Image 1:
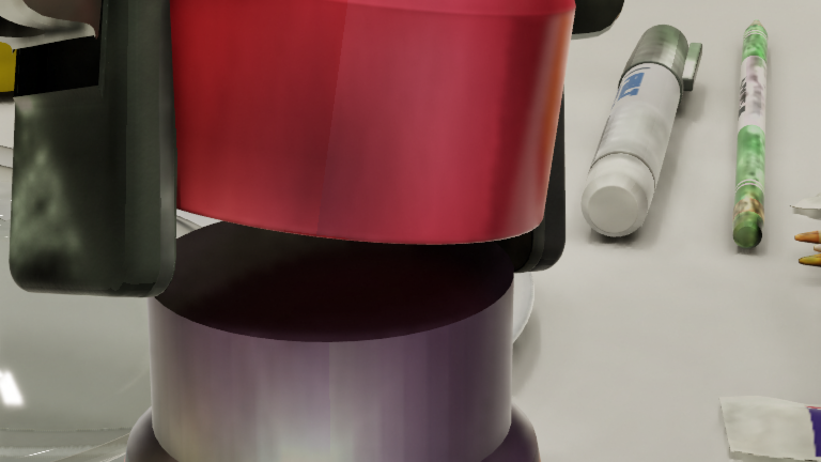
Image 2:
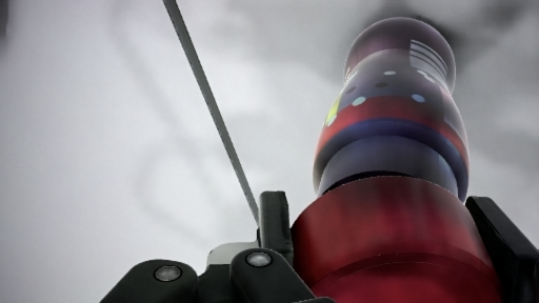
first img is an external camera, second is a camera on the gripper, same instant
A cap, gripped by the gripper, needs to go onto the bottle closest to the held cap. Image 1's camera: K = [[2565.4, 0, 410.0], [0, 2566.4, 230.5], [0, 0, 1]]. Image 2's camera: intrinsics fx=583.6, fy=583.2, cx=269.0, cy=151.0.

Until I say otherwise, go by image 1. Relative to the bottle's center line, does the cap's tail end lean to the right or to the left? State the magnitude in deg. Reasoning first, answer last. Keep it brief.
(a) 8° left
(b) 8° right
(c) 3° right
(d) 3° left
Leading end at (320, 188)
20 mm back along its center line: (343, 11)
If it were straight, that would be at (317, 15)
The difference has a component of 25.6 px to the right
At about 9.11 px/mm, that's 25.6 / 9.11 = 2.8 mm
Its tail end leans asin(2.8 / 20) = 8° that way, so its leading end points to the left
So: b
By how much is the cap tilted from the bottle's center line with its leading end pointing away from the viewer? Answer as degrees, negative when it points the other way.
-8
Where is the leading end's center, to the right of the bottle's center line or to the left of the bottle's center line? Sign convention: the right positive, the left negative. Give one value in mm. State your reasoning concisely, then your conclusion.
Leading end at (320, 188), bottle at (329, 269)
Gap along the axis ≈ 9.8 mm
Pushed straight on, it lands at (321, 269)
Its miss has a component of 8.2 px to the left
Scale that way ≈ 8.83 px/mm
Offset = 8.2 / 8.83 = 0.9 mm
So: -0.9
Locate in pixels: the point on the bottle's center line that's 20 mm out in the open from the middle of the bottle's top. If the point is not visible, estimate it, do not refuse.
(327, 101)
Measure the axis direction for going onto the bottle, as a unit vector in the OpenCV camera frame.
[0.00, 0.94, 0.35]
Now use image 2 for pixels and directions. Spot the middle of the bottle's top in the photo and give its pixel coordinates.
(383, 230)
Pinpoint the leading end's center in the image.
(378, 251)
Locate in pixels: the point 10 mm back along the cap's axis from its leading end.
(384, 277)
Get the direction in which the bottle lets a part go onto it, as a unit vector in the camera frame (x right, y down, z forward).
[0.22, -0.54, 0.81]
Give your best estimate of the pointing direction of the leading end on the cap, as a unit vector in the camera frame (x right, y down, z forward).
[0.02, -0.54, 0.84]
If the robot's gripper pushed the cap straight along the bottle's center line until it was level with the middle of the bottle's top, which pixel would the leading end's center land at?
(381, 228)
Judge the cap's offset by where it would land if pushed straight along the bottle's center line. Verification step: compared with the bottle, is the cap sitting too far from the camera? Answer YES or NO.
NO
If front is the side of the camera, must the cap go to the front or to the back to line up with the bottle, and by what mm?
To the back, 0.7 mm.
